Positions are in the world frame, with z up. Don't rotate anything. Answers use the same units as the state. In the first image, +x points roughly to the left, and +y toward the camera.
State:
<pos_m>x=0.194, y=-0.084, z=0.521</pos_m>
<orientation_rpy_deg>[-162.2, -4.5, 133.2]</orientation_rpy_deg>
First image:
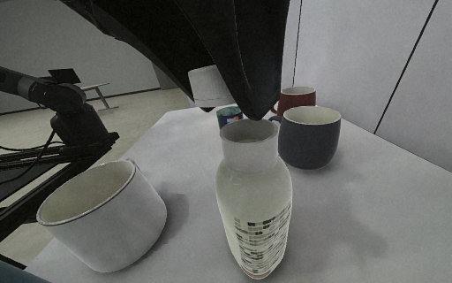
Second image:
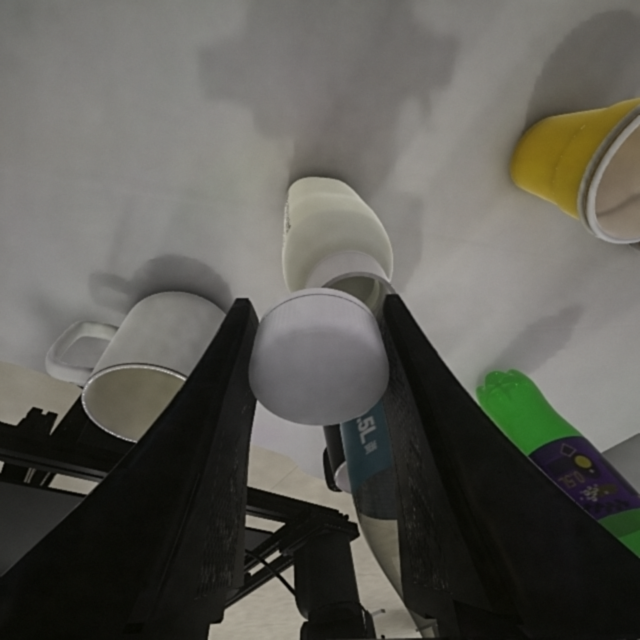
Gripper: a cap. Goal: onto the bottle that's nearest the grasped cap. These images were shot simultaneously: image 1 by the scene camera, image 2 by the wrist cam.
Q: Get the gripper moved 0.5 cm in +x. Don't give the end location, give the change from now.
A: x=0.005, y=0.000, z=0.000
